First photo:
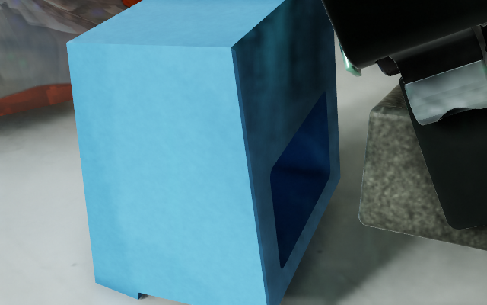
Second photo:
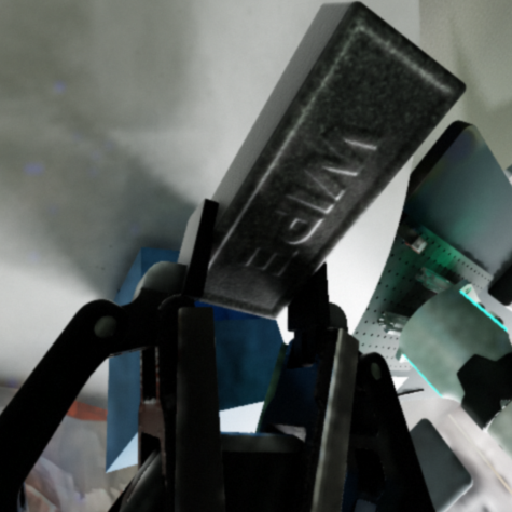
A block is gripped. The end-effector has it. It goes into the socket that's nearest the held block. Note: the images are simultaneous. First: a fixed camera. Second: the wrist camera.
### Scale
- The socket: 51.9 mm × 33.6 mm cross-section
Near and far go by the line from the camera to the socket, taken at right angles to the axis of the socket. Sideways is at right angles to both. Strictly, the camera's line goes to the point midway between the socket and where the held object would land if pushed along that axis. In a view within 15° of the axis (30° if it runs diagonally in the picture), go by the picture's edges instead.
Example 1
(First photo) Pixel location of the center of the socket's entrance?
(304, 174)

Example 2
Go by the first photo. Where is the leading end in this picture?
(382, 142)

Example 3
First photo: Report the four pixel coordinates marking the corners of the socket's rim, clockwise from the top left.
(325, 88), (330, 175), (280, 272), (269, 172)

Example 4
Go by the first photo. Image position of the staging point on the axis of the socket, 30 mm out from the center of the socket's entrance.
(406, 186)

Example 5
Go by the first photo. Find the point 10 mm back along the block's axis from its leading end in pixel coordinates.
(417, 148)

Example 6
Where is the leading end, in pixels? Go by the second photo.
(228, 282)

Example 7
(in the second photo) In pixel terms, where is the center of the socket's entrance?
(214, 290)

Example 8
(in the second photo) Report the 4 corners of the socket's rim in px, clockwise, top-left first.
(166, 262), (246, 268), (261, 318), (170, 322)

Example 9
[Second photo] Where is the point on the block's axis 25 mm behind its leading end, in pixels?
(253, 246)

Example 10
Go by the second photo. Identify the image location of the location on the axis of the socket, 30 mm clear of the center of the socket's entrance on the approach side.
(239, 255)

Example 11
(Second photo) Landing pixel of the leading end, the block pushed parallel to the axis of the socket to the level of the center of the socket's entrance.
(209, 308)

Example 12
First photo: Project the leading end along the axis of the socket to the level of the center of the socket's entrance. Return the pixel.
(307, 136)

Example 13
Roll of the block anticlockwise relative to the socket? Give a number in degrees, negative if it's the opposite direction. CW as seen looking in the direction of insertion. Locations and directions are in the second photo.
-14

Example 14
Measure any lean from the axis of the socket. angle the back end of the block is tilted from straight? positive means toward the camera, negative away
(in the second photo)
-3°

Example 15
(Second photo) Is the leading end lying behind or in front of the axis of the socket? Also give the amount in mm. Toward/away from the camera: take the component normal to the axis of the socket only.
11.1 mm in front

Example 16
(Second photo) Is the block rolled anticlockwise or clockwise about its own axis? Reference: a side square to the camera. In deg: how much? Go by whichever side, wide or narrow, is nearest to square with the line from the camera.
28 degrees anticlockwise

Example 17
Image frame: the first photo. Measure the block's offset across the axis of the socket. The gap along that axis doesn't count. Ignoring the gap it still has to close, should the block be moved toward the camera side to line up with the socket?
No
